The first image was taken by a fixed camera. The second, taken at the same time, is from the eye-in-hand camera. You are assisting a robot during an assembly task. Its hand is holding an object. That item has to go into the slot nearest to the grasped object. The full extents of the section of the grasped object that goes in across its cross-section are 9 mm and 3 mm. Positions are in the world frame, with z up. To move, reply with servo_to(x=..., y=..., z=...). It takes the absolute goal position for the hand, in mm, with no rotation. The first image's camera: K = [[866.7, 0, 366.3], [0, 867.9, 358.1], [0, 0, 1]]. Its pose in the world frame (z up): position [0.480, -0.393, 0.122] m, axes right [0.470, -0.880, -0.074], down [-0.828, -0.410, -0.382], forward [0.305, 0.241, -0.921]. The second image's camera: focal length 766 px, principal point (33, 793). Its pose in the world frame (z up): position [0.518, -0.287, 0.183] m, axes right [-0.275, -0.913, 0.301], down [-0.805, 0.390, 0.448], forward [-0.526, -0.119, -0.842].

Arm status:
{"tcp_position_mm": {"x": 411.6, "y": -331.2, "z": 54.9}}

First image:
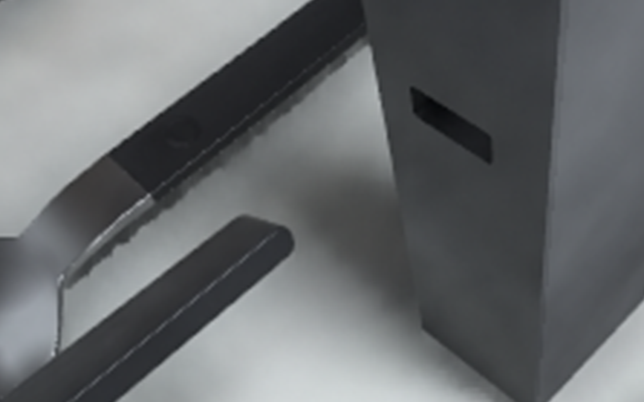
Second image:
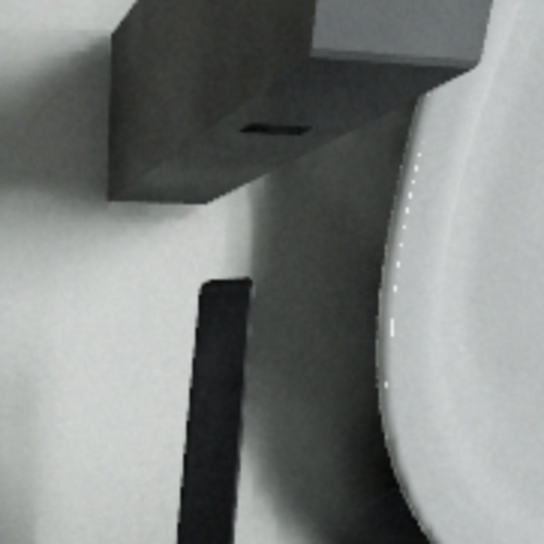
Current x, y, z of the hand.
{"x": 411.6, "y": -331.2, "z": 54.9}
